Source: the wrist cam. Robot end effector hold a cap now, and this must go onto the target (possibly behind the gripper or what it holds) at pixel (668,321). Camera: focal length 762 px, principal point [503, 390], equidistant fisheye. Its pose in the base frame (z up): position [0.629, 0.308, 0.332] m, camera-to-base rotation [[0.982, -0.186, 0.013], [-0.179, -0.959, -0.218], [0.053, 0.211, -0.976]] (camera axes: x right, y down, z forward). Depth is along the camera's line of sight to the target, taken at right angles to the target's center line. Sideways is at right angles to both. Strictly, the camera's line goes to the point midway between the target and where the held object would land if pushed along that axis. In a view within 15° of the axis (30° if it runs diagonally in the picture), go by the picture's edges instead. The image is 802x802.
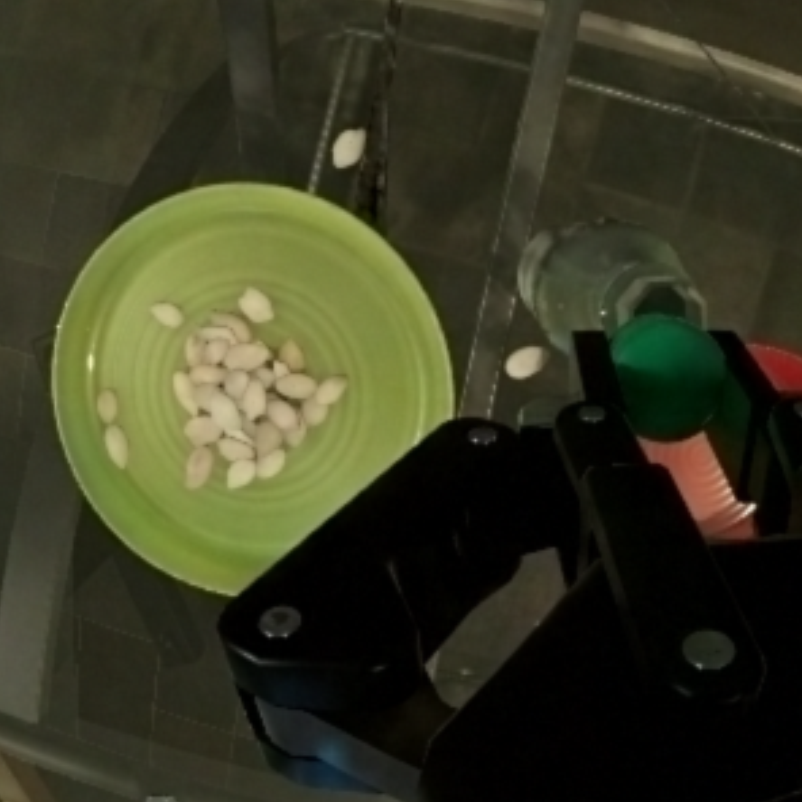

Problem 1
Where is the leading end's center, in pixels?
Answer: [655, 370]
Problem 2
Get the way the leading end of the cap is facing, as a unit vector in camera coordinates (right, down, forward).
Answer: [0.01, -0.18, 0.98]
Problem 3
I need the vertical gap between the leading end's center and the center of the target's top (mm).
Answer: 10.0 mm
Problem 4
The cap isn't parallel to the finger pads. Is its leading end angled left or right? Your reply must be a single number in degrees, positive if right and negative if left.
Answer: 1
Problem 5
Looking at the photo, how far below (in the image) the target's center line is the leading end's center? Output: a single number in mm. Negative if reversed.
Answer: 11.0
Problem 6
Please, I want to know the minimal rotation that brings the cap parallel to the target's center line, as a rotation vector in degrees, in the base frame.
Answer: [2, 4, 0]
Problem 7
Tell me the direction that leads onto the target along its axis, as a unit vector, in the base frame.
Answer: [0.00, 0.00, -1.00]
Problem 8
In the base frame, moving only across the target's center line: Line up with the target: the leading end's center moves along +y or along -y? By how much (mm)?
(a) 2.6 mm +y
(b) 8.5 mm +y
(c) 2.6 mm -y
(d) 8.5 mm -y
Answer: b
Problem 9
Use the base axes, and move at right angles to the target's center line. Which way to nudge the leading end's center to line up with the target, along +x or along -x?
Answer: +x
